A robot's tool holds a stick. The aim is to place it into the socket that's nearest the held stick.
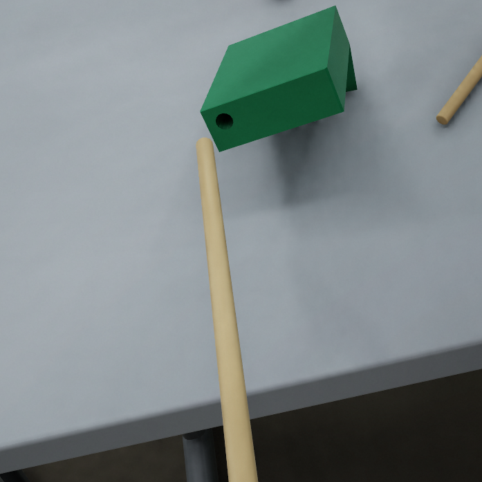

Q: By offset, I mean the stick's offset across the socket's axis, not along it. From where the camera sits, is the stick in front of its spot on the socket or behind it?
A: in front

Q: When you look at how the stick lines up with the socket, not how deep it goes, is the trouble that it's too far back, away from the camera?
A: No

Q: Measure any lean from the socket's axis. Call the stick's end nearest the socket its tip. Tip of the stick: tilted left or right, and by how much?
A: Left by 14°

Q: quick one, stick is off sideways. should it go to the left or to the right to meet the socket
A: to the right

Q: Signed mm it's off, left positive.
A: 3 mm
